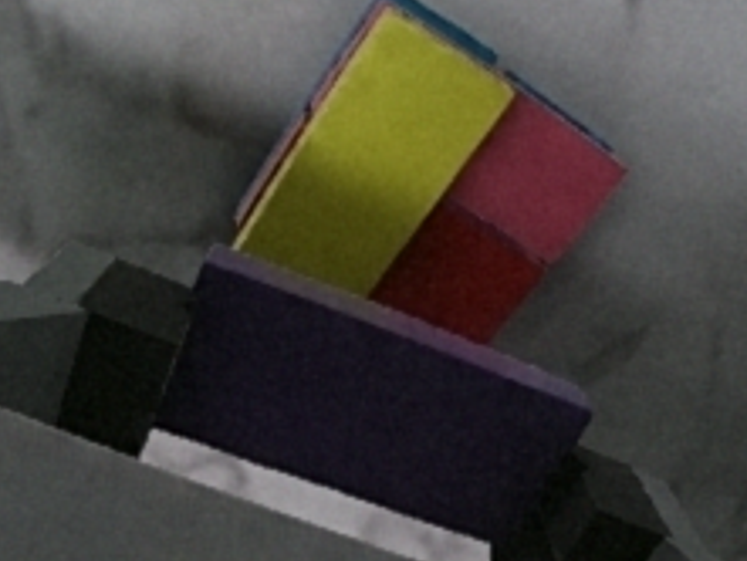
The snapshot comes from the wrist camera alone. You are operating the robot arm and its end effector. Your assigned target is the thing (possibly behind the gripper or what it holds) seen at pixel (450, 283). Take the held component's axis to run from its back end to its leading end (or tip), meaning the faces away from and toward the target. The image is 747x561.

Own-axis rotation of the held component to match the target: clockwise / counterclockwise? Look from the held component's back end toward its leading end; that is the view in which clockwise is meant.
Clockwise
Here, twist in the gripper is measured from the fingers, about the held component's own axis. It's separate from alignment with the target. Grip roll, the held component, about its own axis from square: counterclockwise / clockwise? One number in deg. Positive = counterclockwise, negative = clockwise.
1
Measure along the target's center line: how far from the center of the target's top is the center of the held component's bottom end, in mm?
36 mm
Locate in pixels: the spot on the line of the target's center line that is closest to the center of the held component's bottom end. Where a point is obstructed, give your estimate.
(492,419)
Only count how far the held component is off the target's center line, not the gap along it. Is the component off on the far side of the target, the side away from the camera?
No
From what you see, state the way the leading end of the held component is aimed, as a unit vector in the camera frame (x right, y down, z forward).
[-0.04, -0.50, 0.86]
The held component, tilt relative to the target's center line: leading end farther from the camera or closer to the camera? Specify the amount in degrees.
Farther, 7°
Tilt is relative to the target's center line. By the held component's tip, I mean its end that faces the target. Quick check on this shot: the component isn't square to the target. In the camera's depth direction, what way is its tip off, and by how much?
Away from the camera, 7°
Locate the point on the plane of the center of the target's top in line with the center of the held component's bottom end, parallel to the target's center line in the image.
(357,257)
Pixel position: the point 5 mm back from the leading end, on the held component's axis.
(371,411)
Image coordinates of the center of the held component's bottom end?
(369,390)
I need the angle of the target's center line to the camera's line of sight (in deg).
27°
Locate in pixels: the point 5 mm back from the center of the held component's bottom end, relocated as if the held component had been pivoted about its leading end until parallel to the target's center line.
(372,416)
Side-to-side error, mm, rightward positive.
-13 mm
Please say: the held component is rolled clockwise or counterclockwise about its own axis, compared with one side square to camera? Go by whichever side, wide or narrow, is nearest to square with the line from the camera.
Clockwise
